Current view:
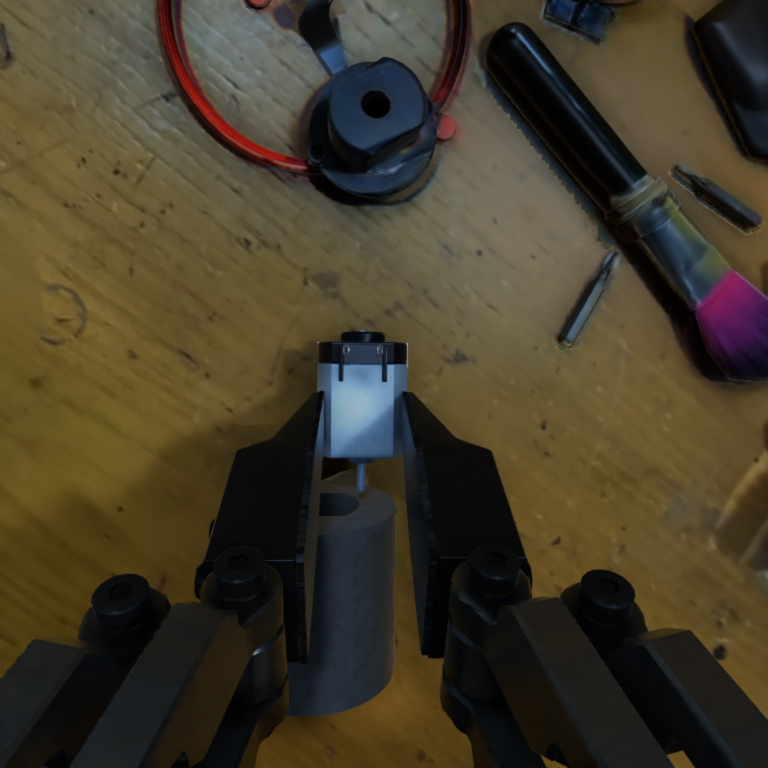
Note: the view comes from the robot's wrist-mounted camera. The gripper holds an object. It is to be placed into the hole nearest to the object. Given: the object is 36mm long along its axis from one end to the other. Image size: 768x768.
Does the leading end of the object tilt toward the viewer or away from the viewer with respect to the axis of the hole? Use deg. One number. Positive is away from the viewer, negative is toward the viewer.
-7
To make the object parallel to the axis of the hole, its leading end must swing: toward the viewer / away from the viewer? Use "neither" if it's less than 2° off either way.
away
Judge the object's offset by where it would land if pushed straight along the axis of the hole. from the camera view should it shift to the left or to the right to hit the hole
to the left
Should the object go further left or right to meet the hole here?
left
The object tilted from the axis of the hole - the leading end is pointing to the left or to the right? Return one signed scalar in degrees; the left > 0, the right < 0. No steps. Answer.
0
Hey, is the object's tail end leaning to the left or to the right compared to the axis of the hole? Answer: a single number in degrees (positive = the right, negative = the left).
0
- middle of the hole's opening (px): (312, 504)
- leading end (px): (361, 491)
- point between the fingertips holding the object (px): (362, 399)
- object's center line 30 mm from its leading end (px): (362, 358)
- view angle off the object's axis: 79°
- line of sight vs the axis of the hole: 71°
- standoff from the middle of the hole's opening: 3.0 mm
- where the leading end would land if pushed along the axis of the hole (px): (361, 504)
